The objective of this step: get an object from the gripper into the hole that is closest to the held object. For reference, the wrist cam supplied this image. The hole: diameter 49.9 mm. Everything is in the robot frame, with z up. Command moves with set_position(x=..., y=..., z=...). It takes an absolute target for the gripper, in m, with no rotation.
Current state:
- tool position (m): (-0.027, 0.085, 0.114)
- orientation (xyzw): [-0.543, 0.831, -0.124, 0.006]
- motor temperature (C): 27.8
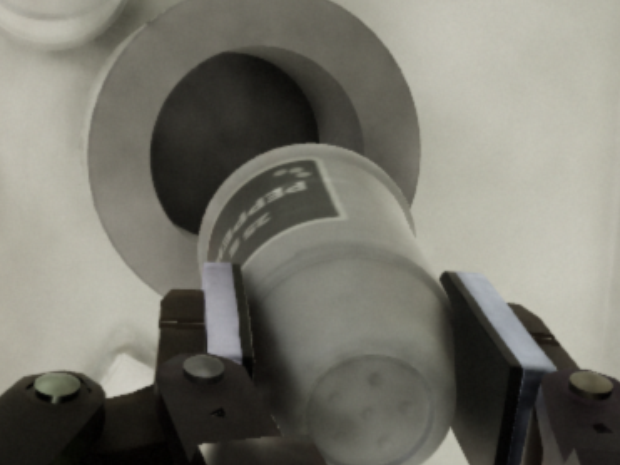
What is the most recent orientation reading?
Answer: [-0.543, 0.831, -0.124, 0.006]
